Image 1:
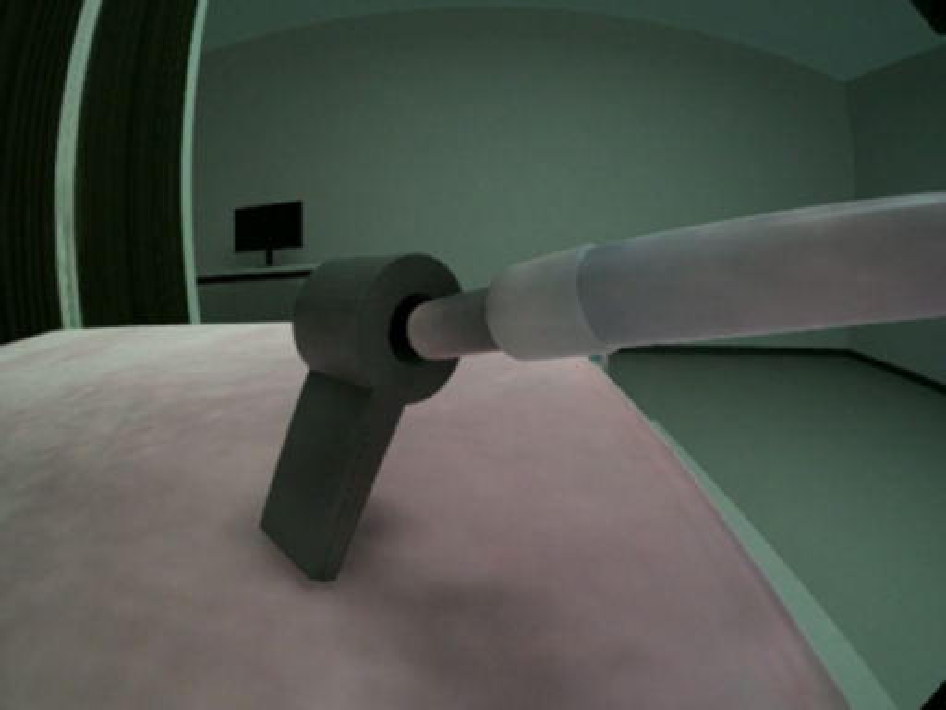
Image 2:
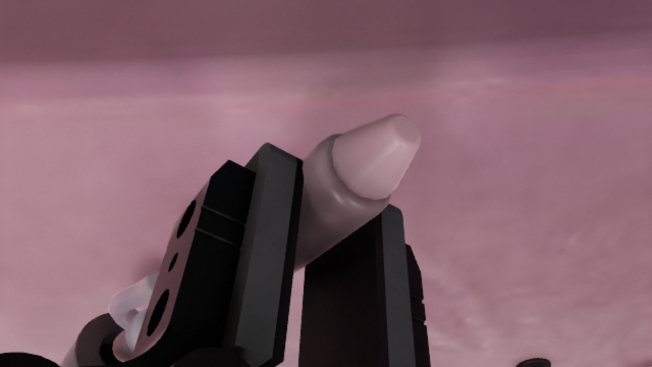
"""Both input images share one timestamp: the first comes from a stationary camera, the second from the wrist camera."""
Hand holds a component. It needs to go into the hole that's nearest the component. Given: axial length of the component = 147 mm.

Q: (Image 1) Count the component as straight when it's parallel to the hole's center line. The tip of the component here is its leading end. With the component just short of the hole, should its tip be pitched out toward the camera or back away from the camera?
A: Out toward the camera
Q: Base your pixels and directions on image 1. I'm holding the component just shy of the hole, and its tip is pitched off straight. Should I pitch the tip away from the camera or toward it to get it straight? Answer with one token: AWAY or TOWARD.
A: TOWARD
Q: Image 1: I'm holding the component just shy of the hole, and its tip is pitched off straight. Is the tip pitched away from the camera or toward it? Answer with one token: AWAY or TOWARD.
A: AWAY
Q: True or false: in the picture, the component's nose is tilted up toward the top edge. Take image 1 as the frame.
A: False
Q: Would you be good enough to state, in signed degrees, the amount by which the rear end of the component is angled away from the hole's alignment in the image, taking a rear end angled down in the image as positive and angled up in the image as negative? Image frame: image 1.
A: -12°
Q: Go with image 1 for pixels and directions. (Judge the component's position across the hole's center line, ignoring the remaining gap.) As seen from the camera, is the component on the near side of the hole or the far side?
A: near
